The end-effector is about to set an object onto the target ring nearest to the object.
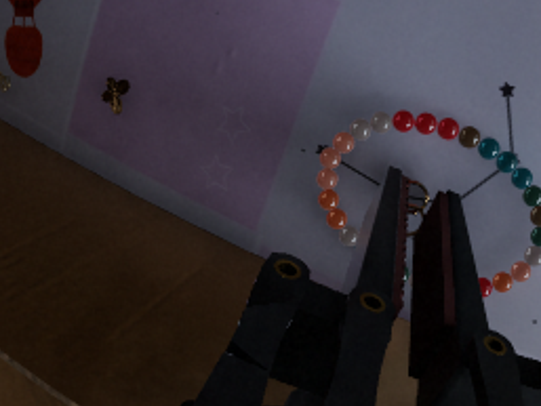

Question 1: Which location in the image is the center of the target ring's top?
(411, 199)
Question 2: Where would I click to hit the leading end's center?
(406, 218)
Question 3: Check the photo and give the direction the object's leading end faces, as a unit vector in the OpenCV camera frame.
[0.04, -0.29, 0.96]
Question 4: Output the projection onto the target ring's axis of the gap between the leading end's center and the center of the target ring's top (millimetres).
11 mm
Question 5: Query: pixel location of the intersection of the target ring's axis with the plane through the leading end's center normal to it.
(407, 209)
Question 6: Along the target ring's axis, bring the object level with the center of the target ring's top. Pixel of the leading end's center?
(410, 208)
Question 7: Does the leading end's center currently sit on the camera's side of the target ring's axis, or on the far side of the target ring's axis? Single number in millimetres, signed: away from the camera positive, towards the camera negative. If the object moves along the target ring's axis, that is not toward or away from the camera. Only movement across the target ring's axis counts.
3
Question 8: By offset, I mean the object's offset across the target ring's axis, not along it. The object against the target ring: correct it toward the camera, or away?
toward the camera
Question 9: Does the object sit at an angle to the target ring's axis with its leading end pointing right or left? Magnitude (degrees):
Unclear from this view: somewhere between 41° left and 2° right. A closer look or another angle would help.
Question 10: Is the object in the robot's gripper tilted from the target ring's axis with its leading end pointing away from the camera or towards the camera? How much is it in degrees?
Unclear from this view: probably between 24° towards and 19° away. I'd look again from closer, or from another side.
